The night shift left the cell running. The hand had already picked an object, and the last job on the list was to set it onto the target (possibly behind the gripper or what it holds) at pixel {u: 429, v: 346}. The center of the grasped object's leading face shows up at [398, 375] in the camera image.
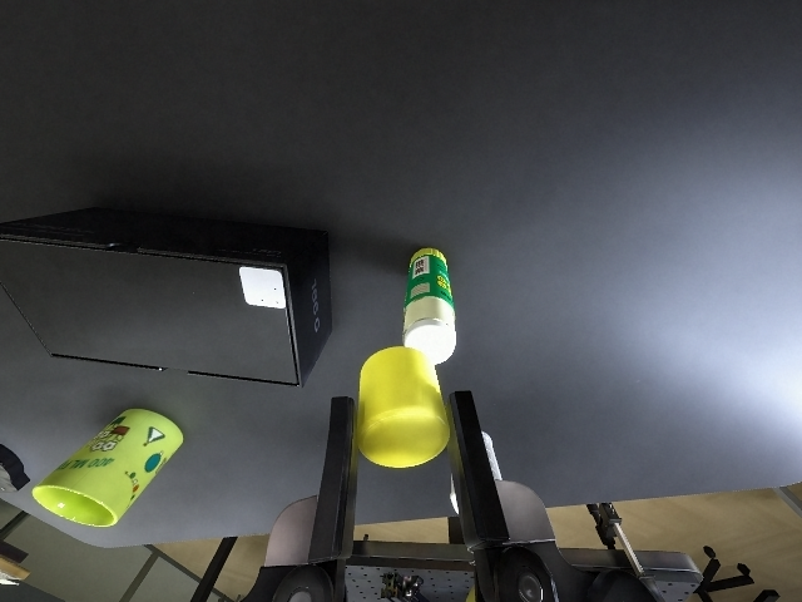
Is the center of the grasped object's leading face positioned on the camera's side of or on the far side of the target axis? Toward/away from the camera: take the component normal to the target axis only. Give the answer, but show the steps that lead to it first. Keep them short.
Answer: Leading end at [398, 375], target at [429, 346]
Gap along the axis ≈ 23.8 mm
Pushed straight on, it lands at [402, 340]
Its miss has a component of 3.8 px towards the camera
Scale that way ≈ 1.64 px/mm
Offset = 3.8 / 1.64 = 2.3 mm
Final answer: camera's side
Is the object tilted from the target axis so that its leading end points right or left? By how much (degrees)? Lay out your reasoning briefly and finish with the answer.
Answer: Leading end at [398, 375]
20 mm back along its center line: [401, 417]
If it were straight, that would be at [392, 417]
The difference has a component of 8.9 px right
At about 2.86 px/mm, that's 8.9 / 2.86 = 3.1 mm
Its back end leans asin(3.1 / 20) = 9° that way, so its leading end points left
Final answer: left, 9°
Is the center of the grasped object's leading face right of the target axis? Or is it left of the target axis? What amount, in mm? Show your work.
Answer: Leading end at [398, 375], target at [429, 346]
Gap along the axis ≈ 23.8 mm
Pushed straight on, it lands at [402, 340]
Its miss has a component of 26.9 px left
Scale that way ≈ 2.04 px/mm
Offset = 26.9 / 2.04 = 13.2 mm
Final answer: left, 13.2 mm
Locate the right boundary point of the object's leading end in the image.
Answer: [434, 374]
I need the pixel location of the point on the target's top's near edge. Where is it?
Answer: [431, 325]
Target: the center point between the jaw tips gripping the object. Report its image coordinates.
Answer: [401, 406]
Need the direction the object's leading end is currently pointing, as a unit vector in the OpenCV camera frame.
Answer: [-0.07, -0.49, 0.87]
